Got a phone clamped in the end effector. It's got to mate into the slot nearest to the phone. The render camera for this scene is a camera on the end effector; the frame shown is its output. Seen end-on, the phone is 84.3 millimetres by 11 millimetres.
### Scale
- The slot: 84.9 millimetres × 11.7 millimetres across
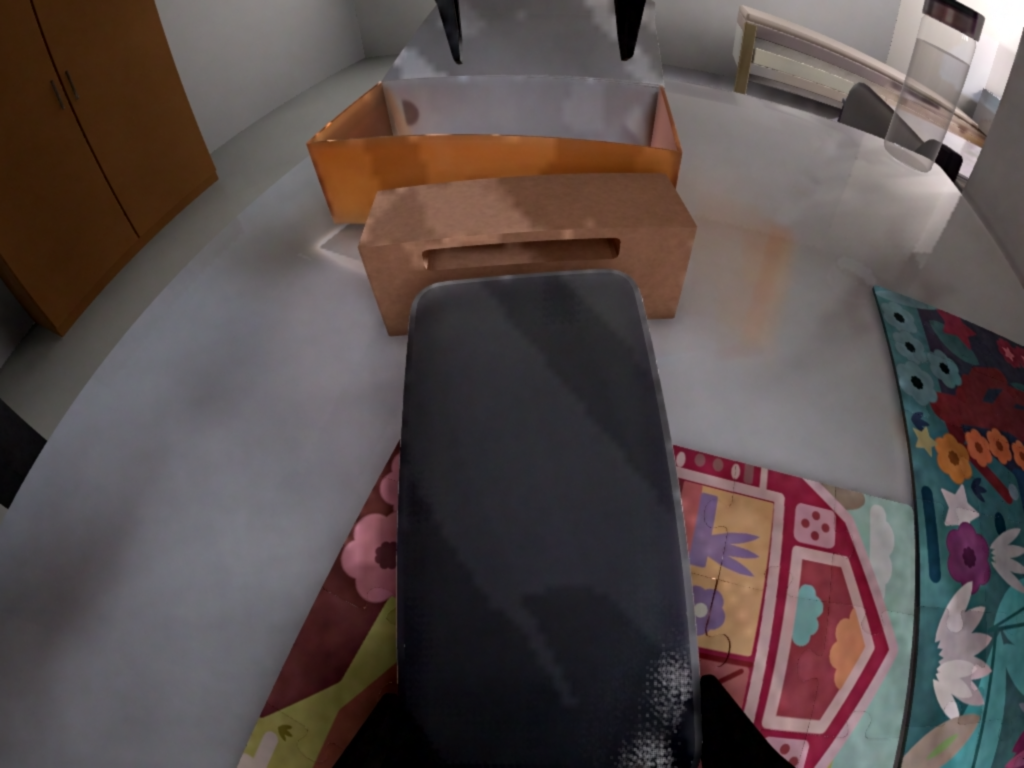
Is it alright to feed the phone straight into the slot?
No. Swing the phone's rear end 10 degrees closer to the camera, pivoting on its leading end. Shift the phone 6.5 mm farther from the camera. Then slide it straight in.
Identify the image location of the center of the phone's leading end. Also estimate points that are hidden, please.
(523, 280)
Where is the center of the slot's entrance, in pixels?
(521, 252)
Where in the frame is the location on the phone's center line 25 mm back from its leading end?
(527, 336)
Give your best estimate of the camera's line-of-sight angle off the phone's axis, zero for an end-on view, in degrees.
50
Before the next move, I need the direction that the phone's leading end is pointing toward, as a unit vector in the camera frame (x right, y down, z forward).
[-0.04, -0.89, 0.46]
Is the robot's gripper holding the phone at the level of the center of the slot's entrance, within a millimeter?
No
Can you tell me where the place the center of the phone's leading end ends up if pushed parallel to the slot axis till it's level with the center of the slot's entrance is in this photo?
(520, 240)
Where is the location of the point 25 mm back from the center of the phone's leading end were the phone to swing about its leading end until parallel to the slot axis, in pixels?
(527, 328)
